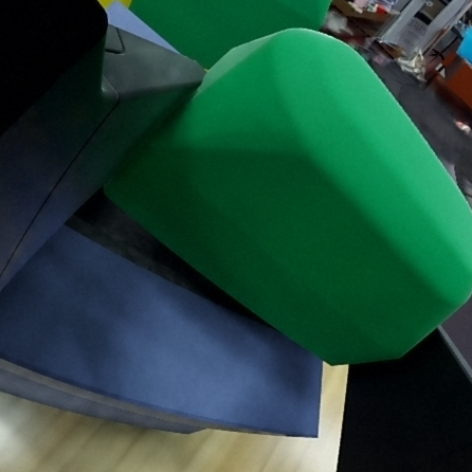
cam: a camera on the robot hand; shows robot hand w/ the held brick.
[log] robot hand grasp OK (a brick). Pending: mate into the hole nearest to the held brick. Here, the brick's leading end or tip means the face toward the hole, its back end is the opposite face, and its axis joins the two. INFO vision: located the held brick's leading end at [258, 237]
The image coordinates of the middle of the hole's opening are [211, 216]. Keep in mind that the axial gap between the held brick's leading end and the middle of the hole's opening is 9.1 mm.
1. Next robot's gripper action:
Tilt the brick's back end 3 degrees toward the bottom of the picture and 5 degrees further from the camera, pivoting on its leading end. Turn it 13 degrees anticlockwise, as seen from its back end. Shift the brick 8.1 mm toward the top of the picture and 2.0 mm nearer to the camera. Then push it straight in.
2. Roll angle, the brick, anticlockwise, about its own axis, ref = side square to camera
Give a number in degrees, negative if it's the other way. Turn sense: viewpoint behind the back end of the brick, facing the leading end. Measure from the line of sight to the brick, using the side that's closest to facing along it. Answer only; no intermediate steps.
+34
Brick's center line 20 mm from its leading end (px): [327, 207]
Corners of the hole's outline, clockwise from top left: [122, 83], [305, 223], [295, 328], [58, 205]
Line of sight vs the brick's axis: 44 degrees
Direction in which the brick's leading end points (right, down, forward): [-0.72, 0.32, 0.61]
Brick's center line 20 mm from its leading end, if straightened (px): [334, 209]
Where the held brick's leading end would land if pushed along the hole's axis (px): [230, 247]
